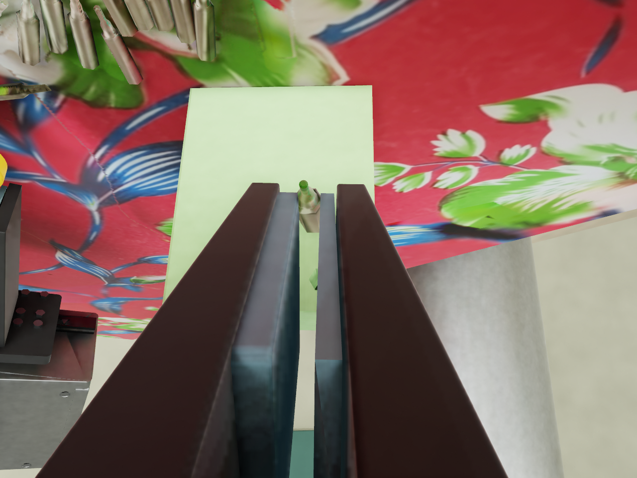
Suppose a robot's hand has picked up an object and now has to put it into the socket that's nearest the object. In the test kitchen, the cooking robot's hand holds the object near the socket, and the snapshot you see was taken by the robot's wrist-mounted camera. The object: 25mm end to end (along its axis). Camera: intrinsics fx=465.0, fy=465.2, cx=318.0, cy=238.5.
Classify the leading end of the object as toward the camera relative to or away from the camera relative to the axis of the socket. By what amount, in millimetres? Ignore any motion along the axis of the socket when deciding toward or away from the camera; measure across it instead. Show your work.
Leading end at [313, 223], socket at [321, 279]
Gap along the axis ≈ 30.4 mm
Pushed straight in, it lands at [321, 268]
Its miss has a component of 11.0 px away from the camera
Scale that way ≈ 4.0 px/mm
Offset = 11.0 / 4.0 = 2.8 mm
Final answer: 2.8 mm away
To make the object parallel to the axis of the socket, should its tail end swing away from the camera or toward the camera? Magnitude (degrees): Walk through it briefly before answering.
Leading end at [313, 223]
20 mm back along its center line: [306, 194]
If it were straight, that would be at [305, 172]
The difference has a component of 20.6 px toward the camera
At about 6.44 px/mm, that's 20.6 / 6.44 = 3.2 mm
Its tail end leans asin(3.2 / 20) = 9° that way, so its leading end points away from the camera
Final answer: 9° away
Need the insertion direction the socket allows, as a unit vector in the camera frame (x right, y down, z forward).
[0.05, 0.33, 0.94]
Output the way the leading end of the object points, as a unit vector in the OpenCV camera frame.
[0.04, 0.17, 0.98]
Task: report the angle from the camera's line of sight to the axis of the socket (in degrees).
14
